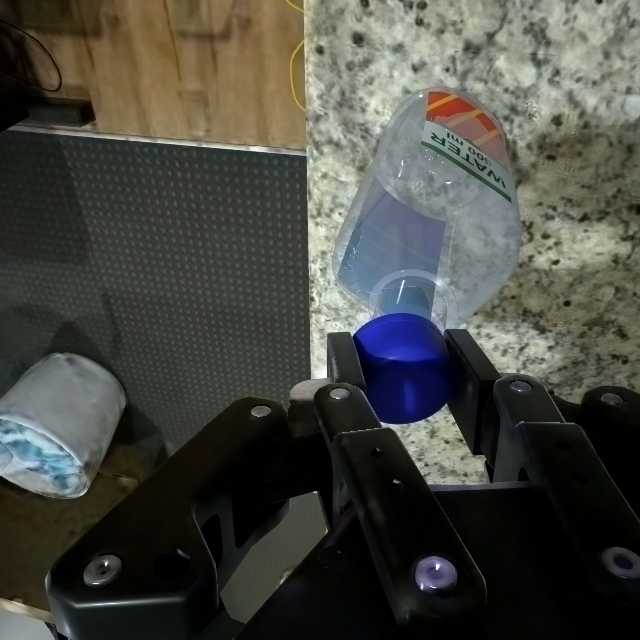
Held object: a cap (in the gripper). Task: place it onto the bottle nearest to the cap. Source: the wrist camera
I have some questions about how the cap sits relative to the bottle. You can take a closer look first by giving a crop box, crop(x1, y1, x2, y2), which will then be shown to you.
crop(290, 260, 490, 460)
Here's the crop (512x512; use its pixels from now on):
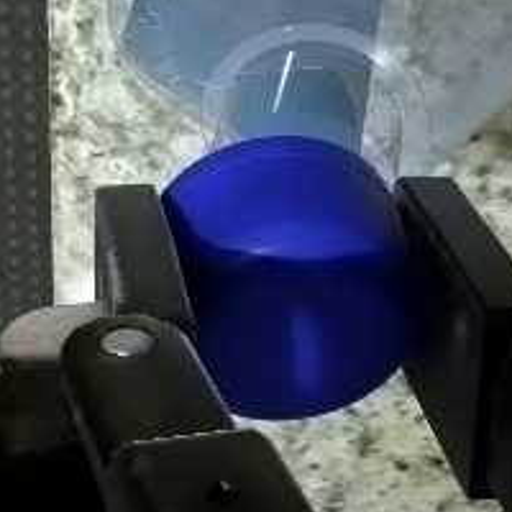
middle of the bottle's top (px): [297, 189]
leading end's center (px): [269, 235]
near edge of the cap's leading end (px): [284, 132]
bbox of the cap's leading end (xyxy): [144, 133, 396, 327]
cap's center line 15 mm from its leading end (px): [289, 319]
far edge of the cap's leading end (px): [255, 328]
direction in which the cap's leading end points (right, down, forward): [-0.04, -0.59, 0.80]
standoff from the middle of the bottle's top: 1.22 cm
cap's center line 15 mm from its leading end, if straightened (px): [253, 322]
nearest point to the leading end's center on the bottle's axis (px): [286, 253]
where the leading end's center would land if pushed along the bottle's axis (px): [281, 172]
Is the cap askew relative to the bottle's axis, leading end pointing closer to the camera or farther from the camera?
farther
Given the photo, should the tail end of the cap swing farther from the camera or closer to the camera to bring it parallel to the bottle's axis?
farther
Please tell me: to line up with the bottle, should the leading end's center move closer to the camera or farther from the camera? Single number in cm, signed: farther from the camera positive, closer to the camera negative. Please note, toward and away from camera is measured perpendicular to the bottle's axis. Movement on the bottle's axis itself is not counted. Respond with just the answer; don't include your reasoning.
0.24
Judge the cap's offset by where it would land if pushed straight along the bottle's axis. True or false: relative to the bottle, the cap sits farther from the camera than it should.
False
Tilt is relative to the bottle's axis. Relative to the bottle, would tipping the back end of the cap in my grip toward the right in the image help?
No
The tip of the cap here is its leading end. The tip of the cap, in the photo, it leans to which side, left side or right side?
left
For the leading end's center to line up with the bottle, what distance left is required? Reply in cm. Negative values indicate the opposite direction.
-0.24
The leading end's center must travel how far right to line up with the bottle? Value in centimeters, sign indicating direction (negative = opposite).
0.24
